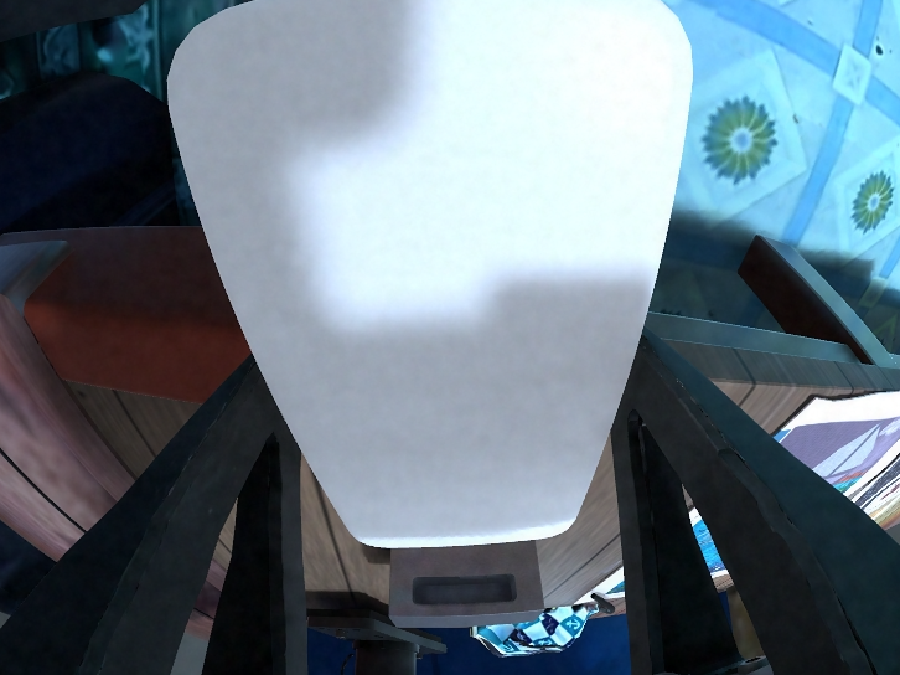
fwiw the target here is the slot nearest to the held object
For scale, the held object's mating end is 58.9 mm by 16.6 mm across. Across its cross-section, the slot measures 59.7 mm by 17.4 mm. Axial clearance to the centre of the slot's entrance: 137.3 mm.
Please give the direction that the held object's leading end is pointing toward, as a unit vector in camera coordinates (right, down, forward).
[0.03, 0.74, 0.67]
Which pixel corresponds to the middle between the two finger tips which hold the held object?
(449, 363)
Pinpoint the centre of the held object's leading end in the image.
(463, 521)
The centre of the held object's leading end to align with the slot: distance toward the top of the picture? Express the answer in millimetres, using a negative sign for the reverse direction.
16
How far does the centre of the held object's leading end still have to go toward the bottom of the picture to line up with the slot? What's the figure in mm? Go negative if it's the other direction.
-16
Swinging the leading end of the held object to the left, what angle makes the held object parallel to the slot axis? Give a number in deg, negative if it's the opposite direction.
3
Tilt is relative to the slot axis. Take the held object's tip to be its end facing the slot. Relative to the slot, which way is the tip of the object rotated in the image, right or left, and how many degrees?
Right, 3 degrees
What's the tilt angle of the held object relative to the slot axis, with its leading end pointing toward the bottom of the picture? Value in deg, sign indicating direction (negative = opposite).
0
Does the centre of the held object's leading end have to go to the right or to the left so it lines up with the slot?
right
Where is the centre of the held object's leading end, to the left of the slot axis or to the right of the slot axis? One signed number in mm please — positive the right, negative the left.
-4
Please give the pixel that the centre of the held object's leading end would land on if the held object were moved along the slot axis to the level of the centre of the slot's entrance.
(457, 616)
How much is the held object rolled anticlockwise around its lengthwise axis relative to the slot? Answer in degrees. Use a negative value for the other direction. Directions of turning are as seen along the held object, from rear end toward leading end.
0
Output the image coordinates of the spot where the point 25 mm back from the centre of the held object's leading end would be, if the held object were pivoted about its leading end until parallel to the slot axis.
(465, 478)
